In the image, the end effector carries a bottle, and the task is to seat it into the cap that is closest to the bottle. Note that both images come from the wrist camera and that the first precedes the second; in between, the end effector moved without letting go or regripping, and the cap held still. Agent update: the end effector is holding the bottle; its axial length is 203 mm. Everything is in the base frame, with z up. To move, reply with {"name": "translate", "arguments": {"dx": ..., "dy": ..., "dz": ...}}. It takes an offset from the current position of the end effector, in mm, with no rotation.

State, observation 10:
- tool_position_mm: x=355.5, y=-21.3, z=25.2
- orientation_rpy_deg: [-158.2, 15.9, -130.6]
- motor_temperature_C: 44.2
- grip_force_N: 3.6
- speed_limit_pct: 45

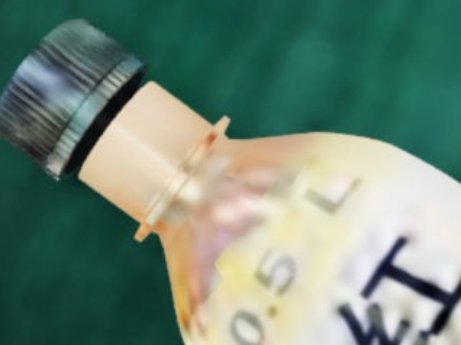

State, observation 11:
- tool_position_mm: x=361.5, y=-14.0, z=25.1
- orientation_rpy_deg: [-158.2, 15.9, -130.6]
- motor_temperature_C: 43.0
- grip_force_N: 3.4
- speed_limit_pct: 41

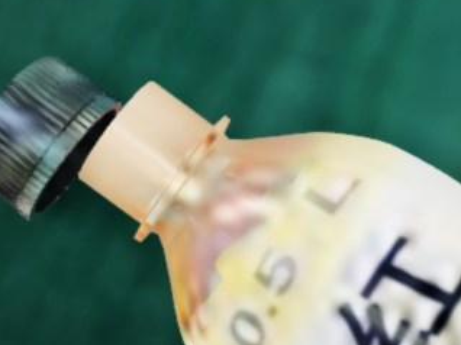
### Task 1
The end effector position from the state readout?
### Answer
x=361.5, y=-14.0, z=25.1

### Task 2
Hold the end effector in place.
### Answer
{"name": "translate", "arguments": {"dx": 0.0, "dy": 0.0, "dz": 0.0}}

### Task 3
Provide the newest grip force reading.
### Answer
3.4 N

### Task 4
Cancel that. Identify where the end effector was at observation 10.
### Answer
x=355.5, y=-21.3, z=25.2
